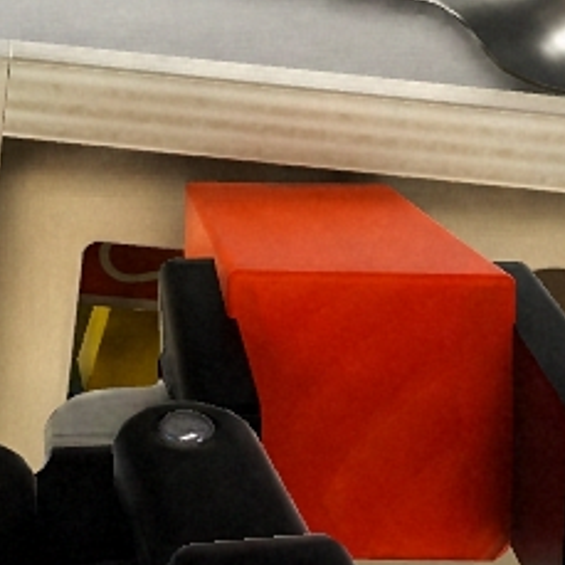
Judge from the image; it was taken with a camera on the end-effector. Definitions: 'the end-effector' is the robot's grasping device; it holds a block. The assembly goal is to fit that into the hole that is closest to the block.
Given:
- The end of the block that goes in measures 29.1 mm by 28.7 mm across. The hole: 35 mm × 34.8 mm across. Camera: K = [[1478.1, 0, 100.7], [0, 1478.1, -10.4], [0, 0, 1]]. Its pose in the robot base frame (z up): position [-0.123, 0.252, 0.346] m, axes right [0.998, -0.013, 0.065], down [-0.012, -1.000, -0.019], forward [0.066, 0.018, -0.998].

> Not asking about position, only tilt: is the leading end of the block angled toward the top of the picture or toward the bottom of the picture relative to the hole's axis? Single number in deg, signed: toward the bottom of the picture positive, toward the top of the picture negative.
-2
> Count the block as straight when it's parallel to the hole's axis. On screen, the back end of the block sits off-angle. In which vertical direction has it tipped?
Down
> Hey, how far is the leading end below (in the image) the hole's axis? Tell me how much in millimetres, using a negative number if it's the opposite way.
-12.9
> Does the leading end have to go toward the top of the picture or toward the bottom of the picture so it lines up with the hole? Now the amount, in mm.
down, 12.9 mm
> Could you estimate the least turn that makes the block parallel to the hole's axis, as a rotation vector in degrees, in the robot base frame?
[-2, 3, 0]
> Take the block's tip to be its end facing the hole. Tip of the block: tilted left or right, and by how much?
Right by 3°
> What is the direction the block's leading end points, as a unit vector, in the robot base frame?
[0.05, 0.04, -1.00]
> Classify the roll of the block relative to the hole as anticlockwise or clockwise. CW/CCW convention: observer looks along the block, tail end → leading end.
anticlockwise
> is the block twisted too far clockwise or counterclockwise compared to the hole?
counterclockwise
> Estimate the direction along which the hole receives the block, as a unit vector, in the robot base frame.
[0.00, 0.00, -1.00]
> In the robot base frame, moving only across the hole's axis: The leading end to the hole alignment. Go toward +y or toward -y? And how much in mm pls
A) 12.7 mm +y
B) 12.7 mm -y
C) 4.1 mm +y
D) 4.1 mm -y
B
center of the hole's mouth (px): (193, 376)
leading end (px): (286, 284)
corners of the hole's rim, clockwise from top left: (83, 239), (329, 264), (303, 513), (56, 491)
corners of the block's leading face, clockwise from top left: (184, 181), (389, 181), (388, 388), (183, 388)
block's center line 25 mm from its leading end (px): (314, 329)
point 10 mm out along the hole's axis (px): (203, 395)
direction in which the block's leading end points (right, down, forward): [-0.01, -0.02, 1.00]
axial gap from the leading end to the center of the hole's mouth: 1.3 mm
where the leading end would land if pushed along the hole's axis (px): (284, 283)
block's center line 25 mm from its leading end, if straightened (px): (325, 321)
